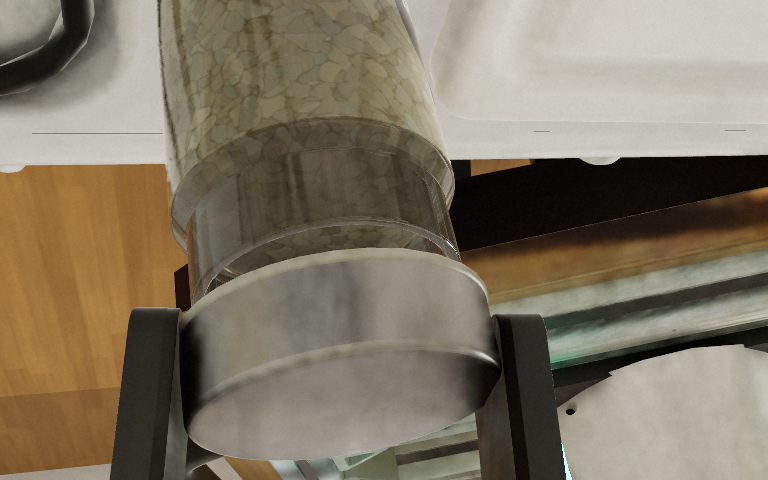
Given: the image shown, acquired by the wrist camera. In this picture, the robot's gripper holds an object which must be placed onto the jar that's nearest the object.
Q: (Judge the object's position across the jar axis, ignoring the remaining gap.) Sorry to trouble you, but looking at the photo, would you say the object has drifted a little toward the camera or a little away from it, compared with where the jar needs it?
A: away
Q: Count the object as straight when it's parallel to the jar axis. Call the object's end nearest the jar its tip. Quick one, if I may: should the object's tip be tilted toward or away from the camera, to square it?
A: Away
